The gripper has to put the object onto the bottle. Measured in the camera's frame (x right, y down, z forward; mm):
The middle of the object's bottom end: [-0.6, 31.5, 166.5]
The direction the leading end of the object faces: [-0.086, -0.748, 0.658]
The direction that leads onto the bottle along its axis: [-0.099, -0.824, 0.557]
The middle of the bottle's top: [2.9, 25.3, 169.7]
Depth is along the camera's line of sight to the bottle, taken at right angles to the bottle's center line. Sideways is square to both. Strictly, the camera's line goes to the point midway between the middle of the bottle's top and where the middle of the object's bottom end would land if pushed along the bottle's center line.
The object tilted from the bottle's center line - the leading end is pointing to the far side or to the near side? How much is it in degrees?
7 degrees to the far side
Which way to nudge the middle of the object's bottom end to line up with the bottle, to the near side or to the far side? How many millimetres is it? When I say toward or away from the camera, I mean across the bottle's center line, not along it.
1 mm to the near side
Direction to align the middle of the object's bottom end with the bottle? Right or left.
right
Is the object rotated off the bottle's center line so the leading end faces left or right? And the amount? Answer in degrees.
0 degrees
